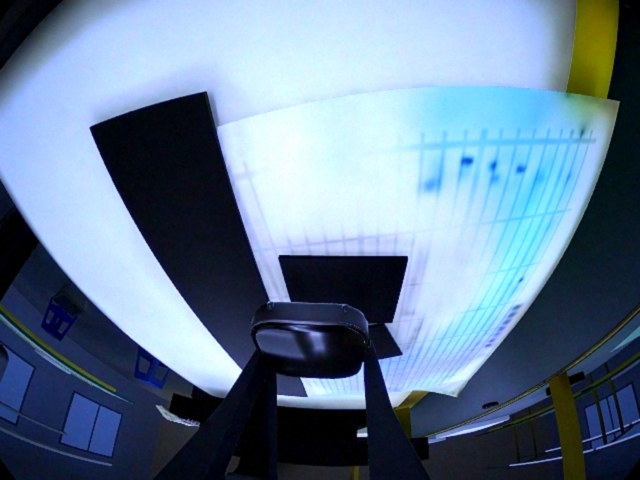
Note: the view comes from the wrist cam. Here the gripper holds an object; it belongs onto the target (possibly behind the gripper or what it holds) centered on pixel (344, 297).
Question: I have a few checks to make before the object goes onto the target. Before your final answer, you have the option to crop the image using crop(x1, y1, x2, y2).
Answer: crop(120, 120, 450, 450)
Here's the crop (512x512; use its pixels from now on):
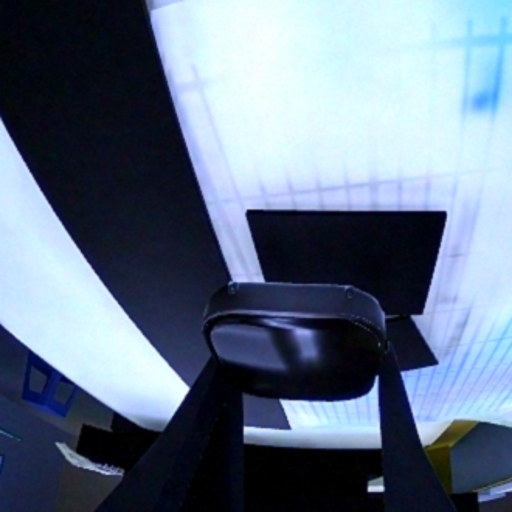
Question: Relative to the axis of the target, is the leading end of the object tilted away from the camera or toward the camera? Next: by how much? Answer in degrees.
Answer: Away, 3 degrees
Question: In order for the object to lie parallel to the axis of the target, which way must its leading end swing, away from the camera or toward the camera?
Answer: Toward
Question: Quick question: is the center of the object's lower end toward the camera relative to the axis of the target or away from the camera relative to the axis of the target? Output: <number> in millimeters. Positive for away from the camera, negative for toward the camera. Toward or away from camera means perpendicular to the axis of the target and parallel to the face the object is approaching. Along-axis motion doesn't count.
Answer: -5
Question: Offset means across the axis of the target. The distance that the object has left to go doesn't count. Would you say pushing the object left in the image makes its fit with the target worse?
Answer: Yes
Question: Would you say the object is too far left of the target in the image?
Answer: Yes
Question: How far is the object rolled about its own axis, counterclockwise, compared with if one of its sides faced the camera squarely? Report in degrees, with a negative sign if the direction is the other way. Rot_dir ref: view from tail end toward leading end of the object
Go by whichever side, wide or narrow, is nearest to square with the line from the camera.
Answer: +5
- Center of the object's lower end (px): [298, 328]
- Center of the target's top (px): [348, 274]
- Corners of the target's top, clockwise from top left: [244, 213], [455, 214], [422, 315], [270, 314]
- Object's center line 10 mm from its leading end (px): [295, 362]
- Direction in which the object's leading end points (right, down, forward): [0.06, -0.65, 0.75]
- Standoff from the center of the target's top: 21 mm
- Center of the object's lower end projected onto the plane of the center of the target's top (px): [304, 262]
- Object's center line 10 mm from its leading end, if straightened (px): [295, 363]
